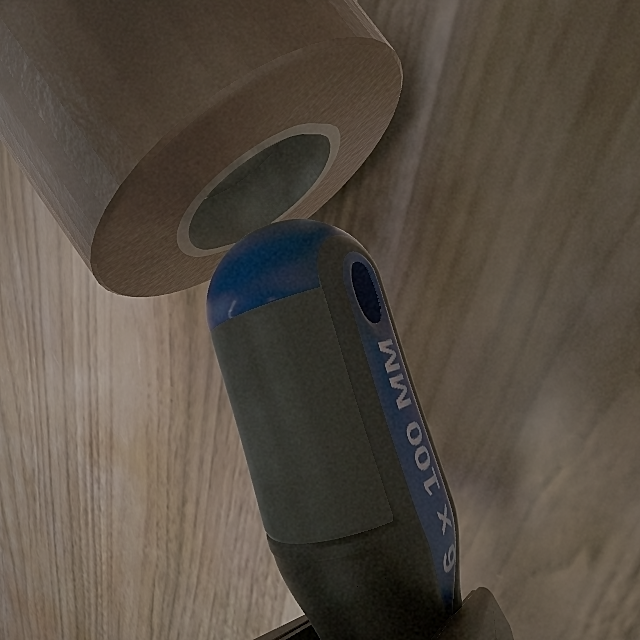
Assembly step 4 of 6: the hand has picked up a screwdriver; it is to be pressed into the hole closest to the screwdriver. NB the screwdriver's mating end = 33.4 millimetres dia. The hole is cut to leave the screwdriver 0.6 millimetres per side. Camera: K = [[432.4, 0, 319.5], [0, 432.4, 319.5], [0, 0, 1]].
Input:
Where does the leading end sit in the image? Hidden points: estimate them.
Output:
(273, 232)
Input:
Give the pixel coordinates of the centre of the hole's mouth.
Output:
(262, 196)
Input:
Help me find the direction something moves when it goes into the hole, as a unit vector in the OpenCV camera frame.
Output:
[-0.58, -0.81, 0.06]
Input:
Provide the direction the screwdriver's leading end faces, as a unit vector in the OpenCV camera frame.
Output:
[-0.29, -0.95, 0.11]
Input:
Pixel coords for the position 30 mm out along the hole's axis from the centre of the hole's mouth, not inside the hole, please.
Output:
(347, 314)
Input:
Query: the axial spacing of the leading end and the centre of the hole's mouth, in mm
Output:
8.6 mm
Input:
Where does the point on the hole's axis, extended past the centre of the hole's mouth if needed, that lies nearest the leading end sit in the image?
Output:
(286, 230)
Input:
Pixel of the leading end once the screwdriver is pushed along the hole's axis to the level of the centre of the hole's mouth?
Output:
(248, 197)
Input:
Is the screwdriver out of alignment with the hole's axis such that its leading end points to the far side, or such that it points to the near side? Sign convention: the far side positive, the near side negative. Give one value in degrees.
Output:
4
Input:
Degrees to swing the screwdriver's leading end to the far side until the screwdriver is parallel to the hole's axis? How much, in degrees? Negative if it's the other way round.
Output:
-4
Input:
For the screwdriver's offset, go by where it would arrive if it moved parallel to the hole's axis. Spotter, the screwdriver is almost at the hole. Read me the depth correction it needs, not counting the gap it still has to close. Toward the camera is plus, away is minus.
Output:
-4.2 mm
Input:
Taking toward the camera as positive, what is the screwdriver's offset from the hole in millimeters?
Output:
4.2 mm
